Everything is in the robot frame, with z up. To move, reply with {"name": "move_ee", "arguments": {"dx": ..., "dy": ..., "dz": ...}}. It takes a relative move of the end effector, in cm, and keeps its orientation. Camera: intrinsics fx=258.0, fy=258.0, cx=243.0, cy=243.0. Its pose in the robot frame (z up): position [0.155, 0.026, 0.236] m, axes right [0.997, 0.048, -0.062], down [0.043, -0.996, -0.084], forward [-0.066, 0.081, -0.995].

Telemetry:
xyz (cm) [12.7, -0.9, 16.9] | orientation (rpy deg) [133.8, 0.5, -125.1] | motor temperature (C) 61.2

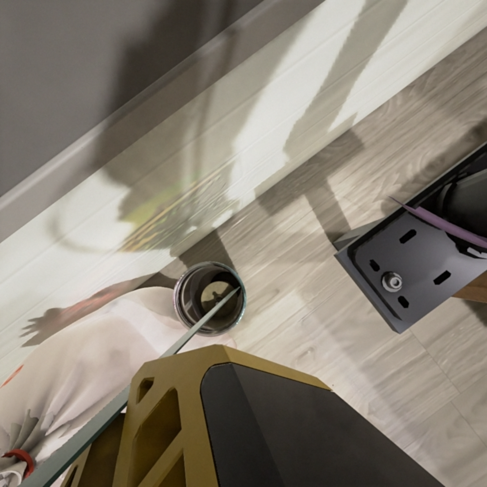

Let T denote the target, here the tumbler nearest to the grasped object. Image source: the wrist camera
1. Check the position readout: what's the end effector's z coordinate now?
16.9 cm
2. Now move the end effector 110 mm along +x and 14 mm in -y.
{"name": "move_ee", "arguments": {"dx": 11.0, "dy": -1.4, "dz": 0.0}}
